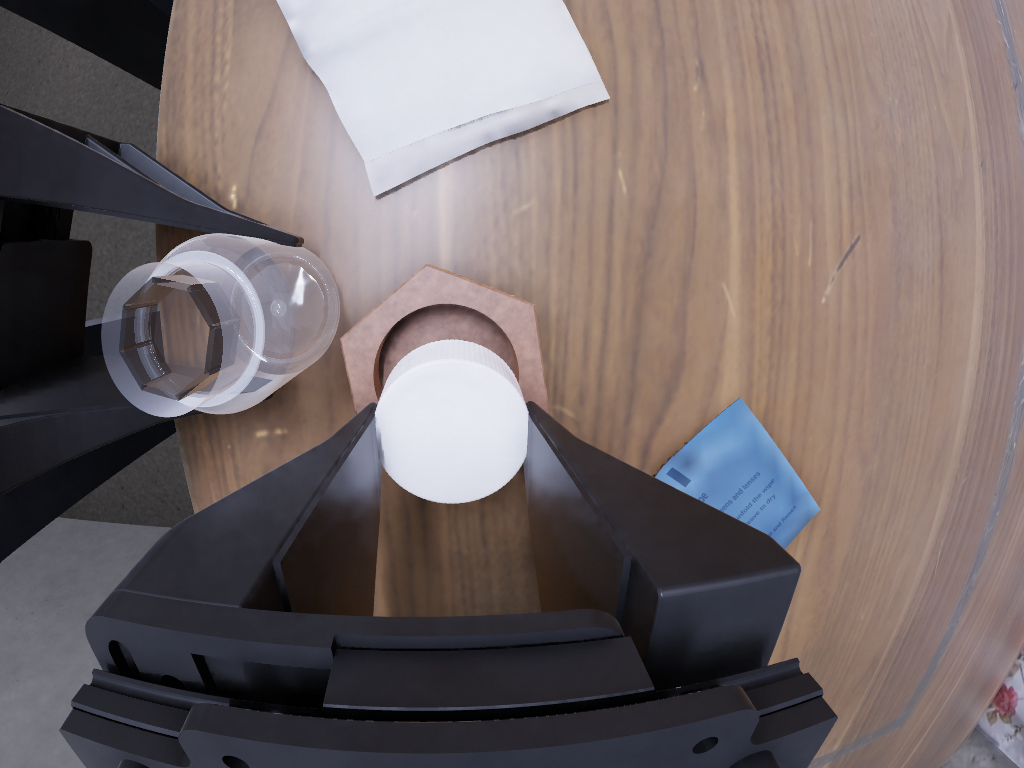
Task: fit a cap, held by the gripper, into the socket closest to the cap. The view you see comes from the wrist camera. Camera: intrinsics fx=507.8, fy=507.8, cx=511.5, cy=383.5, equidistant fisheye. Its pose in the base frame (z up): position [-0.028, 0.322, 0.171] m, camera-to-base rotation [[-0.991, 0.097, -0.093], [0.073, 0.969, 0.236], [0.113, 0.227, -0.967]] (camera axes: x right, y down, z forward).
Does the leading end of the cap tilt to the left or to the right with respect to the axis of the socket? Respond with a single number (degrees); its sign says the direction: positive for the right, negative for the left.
0
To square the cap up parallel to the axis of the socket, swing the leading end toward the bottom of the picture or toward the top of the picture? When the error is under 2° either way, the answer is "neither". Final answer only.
Down
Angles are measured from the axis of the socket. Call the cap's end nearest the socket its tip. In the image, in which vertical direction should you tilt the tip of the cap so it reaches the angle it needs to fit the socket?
Down
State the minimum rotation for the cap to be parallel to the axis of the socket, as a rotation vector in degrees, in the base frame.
[6, -1, 0]
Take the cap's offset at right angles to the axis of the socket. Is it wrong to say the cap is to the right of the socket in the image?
No
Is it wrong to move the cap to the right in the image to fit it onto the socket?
Yes
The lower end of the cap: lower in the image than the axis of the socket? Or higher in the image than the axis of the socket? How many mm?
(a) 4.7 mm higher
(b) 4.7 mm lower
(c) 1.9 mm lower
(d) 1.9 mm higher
b
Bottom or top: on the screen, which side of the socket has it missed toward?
bottom
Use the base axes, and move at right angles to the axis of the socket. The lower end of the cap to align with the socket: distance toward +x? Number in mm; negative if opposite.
1.3
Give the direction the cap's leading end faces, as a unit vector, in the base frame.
[-0.01, -0.10, -1.00]
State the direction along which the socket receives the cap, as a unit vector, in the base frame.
[0.00, 0.00, -1.00]
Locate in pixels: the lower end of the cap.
(452, 408)
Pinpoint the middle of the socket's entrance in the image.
(446, 377)
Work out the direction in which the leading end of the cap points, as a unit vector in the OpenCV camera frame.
[-0.11, -0.32, 0.94]
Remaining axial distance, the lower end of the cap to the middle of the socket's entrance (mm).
Can't tell exactly from nearly end-on: about 9 to 25 mm. A side view would settle it.
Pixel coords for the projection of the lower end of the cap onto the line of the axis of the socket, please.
(445, 390)
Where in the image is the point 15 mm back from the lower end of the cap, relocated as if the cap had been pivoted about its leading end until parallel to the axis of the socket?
(452, 425)
